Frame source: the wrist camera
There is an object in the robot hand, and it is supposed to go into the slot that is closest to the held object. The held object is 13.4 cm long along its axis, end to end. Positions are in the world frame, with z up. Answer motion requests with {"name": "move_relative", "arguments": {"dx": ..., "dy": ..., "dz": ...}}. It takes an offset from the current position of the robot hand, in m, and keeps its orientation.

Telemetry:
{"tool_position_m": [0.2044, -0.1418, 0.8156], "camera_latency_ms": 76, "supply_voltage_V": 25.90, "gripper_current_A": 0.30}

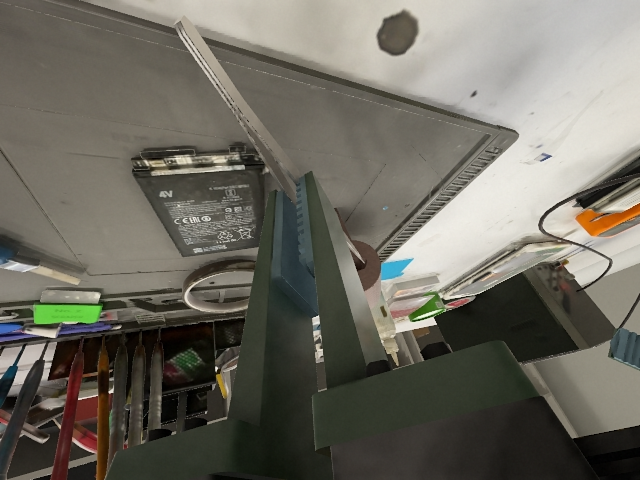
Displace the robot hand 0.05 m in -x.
{"name": "move_relative", "arguments": {"dx": -0.0500, "dy": 0.0000, "dz": 0.0000}}
